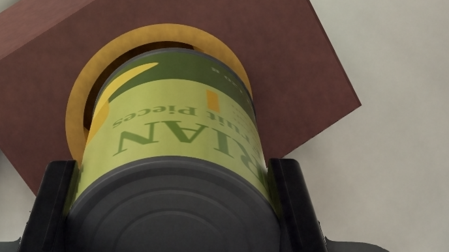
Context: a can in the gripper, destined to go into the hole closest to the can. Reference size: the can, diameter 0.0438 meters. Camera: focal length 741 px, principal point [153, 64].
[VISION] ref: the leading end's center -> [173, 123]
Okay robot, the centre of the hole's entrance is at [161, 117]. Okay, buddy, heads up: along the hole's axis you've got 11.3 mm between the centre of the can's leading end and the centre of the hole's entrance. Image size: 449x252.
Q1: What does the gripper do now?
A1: Swing the can's rear end 16° right and 5° up in the image, pivoting on its leading end. Move the can 2 mm down in the image. Then guide it straight in.

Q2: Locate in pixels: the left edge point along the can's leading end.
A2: [92, 121]

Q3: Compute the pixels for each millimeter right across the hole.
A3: 3.4

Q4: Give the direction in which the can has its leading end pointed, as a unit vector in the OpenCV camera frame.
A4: [0.03, -0.36, 0.93]

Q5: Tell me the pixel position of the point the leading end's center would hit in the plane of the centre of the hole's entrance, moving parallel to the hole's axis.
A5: [163, 109]

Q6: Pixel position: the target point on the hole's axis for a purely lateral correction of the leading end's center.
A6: [172, 132]
